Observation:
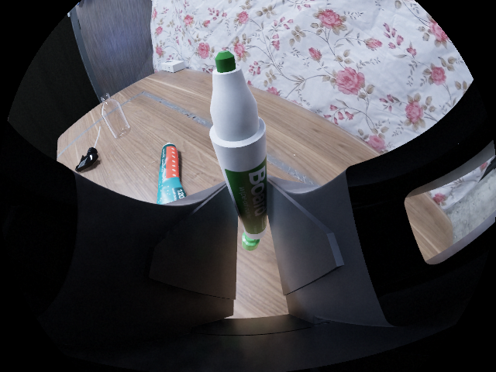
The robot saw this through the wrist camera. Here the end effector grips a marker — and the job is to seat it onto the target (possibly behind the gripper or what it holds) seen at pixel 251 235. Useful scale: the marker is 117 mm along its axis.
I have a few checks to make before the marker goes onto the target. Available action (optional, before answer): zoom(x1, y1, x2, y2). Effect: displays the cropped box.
zoom(190, 190, 290, 290)
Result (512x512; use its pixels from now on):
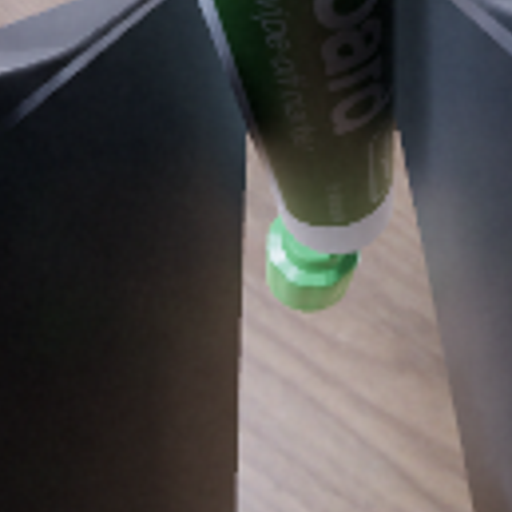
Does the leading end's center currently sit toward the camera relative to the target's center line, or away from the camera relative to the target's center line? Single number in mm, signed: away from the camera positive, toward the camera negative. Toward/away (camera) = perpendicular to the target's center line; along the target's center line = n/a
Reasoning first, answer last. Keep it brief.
Leading end at (336, 200), target at (316, 231)
Gap along the axis ≈ 20.5 mm
Pushed straight on, it lands at (327, 239)
Its miss has a component of 4.7 px toward the camera
Scale that way ≈ 5.54 px/mm
Offset = 4.7 / 5.54 = 0.8 mm
Answer: -0.8
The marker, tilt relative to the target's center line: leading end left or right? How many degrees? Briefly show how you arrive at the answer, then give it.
Leading end at (336, 200)
50 mm back along its center line: (306, 34)
If it were straight, that would be at (374, 36)
The difference has a component of 67.0 px left
At about 10.12 px/mm, that's 67.0 / 10.12 = 6.6 mm
Its back end leans asin(6.6 / 50) = 8° that way, so its leading end points right
Answer: 8° right
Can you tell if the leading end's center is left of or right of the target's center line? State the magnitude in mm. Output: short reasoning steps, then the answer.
Leading end at (336, 200), target at (316, 231)
Gap along the axis ≈ 20.5 mm
Pushed straight on, it lands at (327, 239)
Its miss has a component of 12.4 px right
Scale that way ≈ 5.86 px/mm
Offset = 12.4 / 5.86 = 2.1 mm
Answer: 2.1 mm right
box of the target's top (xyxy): [285, 203, 347, 261]
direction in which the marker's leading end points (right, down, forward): [0.10, 0.55, 0.83]
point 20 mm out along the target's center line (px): (323, 193)
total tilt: 8°
